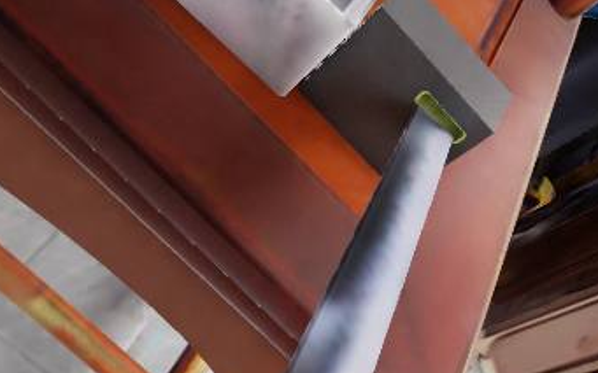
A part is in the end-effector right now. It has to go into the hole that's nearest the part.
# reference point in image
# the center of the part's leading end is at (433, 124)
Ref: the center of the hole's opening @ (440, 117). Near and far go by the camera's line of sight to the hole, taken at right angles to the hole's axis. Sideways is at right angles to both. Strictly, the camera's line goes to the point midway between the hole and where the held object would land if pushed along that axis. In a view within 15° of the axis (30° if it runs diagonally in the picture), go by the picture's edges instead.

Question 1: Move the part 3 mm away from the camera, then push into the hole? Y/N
No. That move goes the wrong way. Swing the part's tail end 4° left and 11° away from the camera, pivoting on its leading end. Twist it 6° clockwise, as seen from its tail end. Shift the part 3 mm toward the camera. Then guide it straight in.

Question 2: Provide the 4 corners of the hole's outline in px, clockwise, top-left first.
(415, 100), (427, 91), (465, 134), (453, 142)

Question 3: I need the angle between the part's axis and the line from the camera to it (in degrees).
23°

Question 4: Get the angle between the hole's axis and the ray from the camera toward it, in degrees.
33°

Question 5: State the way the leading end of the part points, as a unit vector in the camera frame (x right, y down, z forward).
[0.27, -0.53, 0.80]

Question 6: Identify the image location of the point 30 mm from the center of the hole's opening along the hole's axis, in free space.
(417, 155)

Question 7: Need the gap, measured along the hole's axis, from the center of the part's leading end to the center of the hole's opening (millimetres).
1 mm

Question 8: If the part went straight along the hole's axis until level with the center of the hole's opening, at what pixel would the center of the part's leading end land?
(434, 122)

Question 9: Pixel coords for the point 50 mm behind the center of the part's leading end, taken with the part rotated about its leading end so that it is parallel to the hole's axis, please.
(392, 190)

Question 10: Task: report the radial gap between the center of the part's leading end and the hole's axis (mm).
4 mm
